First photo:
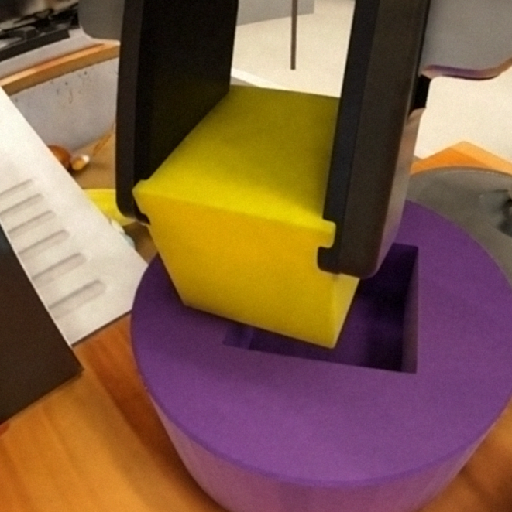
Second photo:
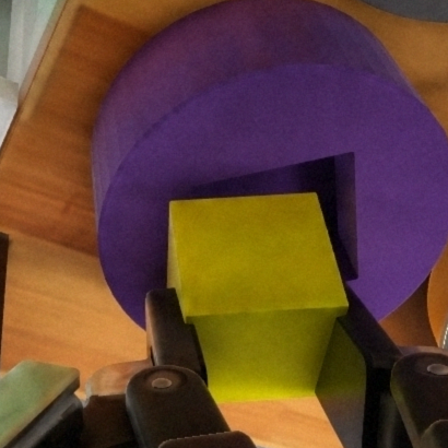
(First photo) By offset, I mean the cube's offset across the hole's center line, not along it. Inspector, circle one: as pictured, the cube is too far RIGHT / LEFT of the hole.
Left

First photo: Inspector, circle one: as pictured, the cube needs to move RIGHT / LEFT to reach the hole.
Right

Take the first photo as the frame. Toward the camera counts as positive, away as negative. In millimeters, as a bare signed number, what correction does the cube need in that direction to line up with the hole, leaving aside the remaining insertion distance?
3

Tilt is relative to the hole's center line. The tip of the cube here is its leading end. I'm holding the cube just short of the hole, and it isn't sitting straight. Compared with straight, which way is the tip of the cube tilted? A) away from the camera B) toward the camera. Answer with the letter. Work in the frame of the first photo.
A

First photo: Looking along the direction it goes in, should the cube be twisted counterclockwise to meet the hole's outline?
Yes.

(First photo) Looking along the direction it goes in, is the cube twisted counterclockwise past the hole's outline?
No.

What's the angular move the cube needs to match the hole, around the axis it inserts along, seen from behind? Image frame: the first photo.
10.0 degrees counterclockwise

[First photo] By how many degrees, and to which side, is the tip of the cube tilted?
4.2° to the right

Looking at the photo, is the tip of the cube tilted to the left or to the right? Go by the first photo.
To the right.

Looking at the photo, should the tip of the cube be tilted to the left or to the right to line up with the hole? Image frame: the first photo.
To the left.
